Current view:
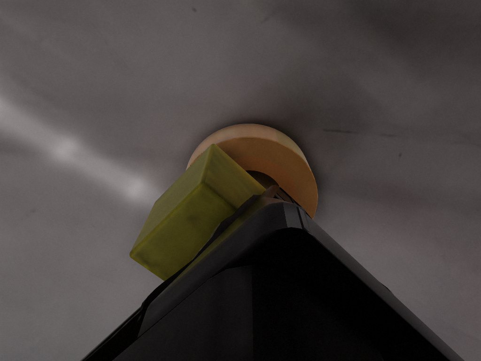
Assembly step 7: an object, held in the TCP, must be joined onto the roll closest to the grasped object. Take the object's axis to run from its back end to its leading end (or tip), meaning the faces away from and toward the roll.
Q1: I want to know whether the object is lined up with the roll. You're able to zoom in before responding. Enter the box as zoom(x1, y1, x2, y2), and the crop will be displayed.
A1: zoom(120, 60, 380, 320)
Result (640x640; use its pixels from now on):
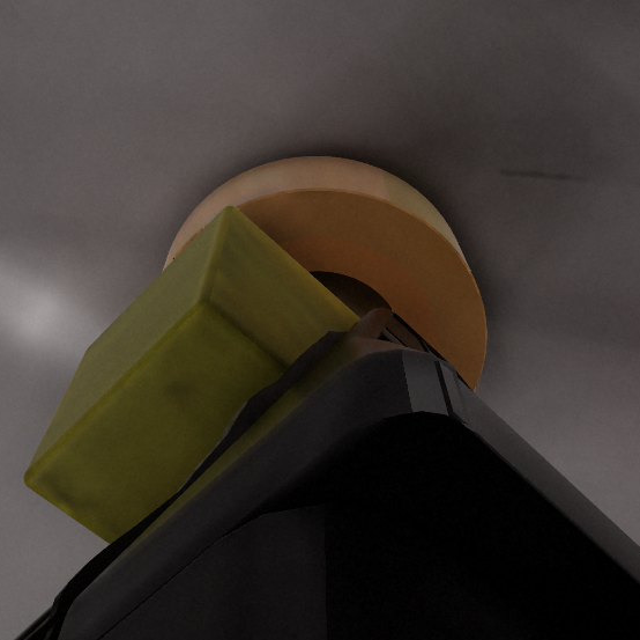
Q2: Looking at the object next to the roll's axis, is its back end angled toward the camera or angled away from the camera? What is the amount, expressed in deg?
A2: toward, 0.8°
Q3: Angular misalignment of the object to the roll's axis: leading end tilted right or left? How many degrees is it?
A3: right, 0.7°
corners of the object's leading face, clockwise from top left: [230, 199], [528, 465], [379, 578], [83, 350]
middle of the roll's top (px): [316, 351]
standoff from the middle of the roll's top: 12 mm
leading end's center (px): [313, 409]
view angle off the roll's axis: 29.7°
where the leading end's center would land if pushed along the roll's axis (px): [311, 367]
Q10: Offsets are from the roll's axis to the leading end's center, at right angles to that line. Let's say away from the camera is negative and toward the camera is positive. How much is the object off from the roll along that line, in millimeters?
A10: -3 mm
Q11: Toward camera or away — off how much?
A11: 3 mm away from the camera.
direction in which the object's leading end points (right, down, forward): [0.01, -0.42, 0.91]
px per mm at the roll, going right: 6.6
